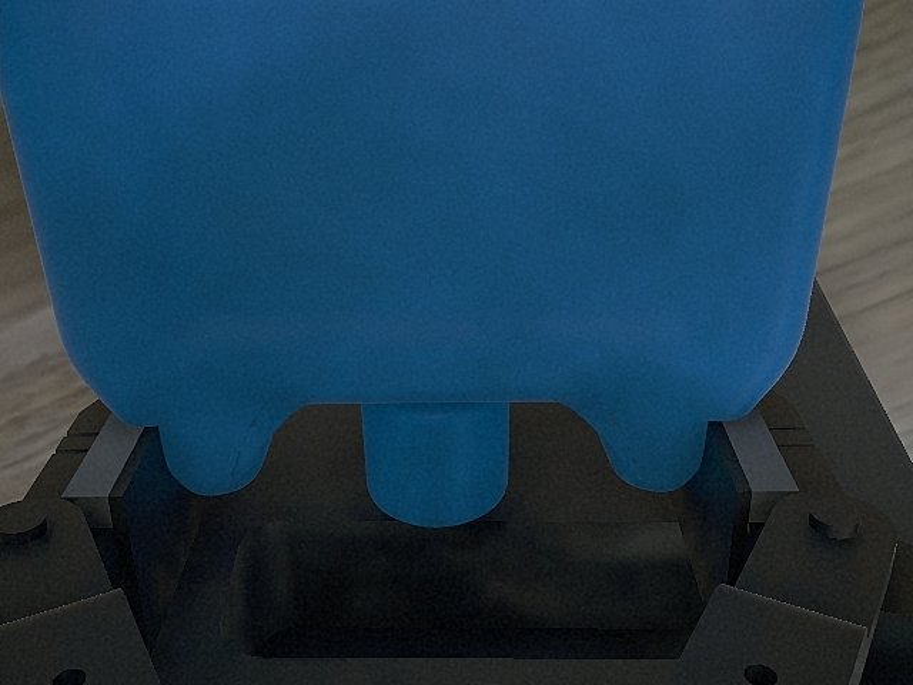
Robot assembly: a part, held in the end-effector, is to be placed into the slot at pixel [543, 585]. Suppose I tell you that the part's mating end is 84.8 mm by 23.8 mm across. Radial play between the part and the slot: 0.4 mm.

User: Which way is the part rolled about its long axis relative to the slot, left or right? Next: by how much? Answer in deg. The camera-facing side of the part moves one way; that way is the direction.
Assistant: 0°
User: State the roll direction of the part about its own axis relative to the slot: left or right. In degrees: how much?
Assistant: 0°
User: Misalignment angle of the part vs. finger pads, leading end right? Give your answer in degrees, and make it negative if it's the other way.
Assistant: 0
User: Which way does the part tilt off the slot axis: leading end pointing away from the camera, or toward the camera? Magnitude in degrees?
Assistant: toward, 3°
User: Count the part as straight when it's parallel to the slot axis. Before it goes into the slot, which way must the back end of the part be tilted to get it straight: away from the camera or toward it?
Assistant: The back end must be tilted 3° toward the camera.
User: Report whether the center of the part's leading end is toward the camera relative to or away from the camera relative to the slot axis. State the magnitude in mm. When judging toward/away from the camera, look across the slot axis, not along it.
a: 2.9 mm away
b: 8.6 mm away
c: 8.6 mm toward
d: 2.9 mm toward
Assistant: b
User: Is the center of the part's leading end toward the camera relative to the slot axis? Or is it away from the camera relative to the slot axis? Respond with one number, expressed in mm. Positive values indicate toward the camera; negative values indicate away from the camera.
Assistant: -8.6
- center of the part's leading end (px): (437,483)
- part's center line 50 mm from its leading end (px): (429,138)
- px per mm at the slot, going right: 7.4
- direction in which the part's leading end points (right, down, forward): [0.01, 0.85, 0.53]
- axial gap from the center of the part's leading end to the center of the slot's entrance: 10.0 mm
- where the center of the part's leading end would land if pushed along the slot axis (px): (438,535)
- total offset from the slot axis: 17.2 mm
